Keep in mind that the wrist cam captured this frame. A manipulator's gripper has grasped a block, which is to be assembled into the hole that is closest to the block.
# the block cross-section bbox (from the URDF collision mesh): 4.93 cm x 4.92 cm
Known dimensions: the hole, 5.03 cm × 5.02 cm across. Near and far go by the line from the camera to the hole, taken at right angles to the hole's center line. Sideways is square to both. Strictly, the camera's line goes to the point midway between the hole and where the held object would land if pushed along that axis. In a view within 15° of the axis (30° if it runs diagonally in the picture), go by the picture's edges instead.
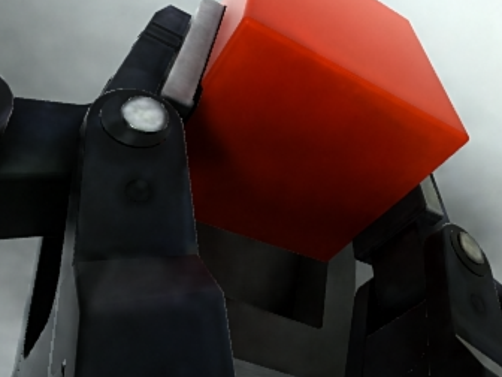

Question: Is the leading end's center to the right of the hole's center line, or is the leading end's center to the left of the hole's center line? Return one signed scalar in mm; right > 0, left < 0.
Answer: -10.2

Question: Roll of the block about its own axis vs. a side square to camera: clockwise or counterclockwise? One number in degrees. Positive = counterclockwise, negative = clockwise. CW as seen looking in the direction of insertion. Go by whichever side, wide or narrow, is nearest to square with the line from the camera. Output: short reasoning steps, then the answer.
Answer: Across its leading end, its midline runs from [161, 117] to [321, 182]
Square to the camera, that would run from [178, 96] to [317, 209]
So it's rolled about 23° counterclockwise
So: 23

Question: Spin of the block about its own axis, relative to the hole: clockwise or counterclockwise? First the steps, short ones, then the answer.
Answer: Across its leading end, its midline runs from [161, 117] to [321, 182]
Matched to the hole, that would run from [164, 112] to [321, 188]
So it's rolled about 5° counterclockwise
So: counterclockwise

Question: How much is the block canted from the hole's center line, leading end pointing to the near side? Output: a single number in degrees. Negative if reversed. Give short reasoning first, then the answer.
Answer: Leading end at [247, 152]
30 mm back along its center line: [307, 78]
If it were straight, that would be at [302, 90]
The difference has a component of 13.7 px to the far side
At about 2.72 px/mm, that's 13.7 / 2.72 = 5.0 mm
Its rear end leans asin(5.0 / 30) = 10° that way, so its leading end points to the near side
So: 10

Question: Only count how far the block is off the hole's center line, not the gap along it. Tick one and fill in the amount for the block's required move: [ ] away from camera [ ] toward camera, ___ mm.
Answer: Toward camera, 3.1 mm

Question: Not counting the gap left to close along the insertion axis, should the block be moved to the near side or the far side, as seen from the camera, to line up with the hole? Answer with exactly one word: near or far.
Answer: near
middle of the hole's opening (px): [255, 197]
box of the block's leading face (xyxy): [126, 63, 327, 265]
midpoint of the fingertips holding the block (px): [292, 74]
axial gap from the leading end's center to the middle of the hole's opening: 7.4 mm
